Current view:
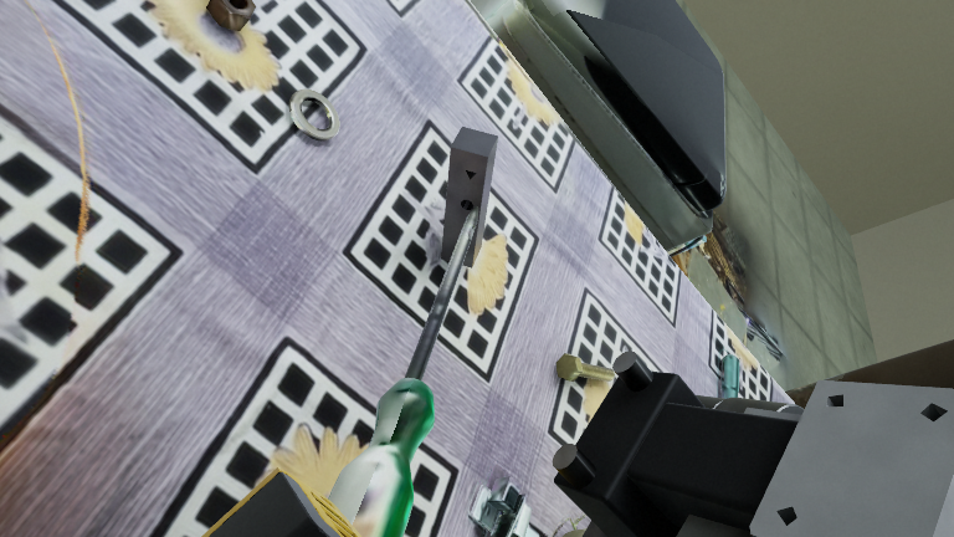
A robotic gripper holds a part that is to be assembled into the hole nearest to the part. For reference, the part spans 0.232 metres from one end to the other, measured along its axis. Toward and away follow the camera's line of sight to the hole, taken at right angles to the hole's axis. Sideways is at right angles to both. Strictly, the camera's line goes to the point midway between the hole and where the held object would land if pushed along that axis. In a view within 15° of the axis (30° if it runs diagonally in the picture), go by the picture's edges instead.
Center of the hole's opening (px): [467, 205]
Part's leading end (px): [476, 207]
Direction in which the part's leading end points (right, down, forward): [0.17, -0.51, 0.84]
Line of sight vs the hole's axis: 42.6°
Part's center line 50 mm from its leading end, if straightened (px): [446, 270]
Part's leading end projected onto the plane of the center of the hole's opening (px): [476, 207]
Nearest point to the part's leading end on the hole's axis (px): [466, 205]

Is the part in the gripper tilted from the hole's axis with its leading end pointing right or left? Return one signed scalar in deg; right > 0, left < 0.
-1.4

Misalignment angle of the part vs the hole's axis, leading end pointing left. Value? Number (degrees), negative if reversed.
1.4

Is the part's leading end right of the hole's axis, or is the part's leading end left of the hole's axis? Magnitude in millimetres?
Right, 5.3 mm

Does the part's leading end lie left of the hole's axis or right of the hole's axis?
Right

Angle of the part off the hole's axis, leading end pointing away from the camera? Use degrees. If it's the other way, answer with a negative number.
15.2

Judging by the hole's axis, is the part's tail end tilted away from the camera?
No
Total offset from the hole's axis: 5.6 mm
